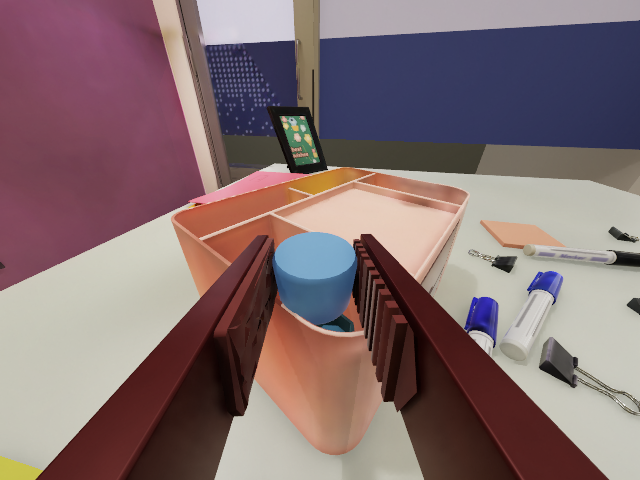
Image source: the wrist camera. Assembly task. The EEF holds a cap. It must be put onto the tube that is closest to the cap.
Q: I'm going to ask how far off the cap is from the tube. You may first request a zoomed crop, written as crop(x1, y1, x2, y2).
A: crop(250, 210, 420, 380)
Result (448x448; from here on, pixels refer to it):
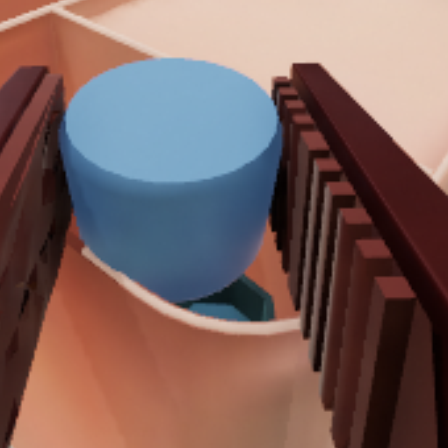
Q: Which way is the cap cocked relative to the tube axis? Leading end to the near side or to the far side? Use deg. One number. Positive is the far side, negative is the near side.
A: 1
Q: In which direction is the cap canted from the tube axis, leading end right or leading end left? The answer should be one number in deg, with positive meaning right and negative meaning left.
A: 0
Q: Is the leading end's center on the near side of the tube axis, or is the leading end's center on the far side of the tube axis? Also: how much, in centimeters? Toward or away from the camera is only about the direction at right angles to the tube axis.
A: 0.07 cm to the near side
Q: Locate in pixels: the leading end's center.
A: (172, 229)
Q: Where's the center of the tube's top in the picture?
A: (216, 315)
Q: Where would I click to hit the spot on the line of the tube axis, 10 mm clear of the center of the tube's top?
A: (218, 273)
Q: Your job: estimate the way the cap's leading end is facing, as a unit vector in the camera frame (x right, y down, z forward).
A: [-0.01, 0.85, 0.53]
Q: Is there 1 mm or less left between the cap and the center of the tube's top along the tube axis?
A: No
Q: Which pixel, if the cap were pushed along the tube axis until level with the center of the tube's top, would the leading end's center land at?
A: (172, 317)
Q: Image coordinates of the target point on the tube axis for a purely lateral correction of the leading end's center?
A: (221, 227)
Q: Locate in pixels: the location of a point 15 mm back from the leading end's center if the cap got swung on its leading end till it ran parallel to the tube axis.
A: (172, 146)
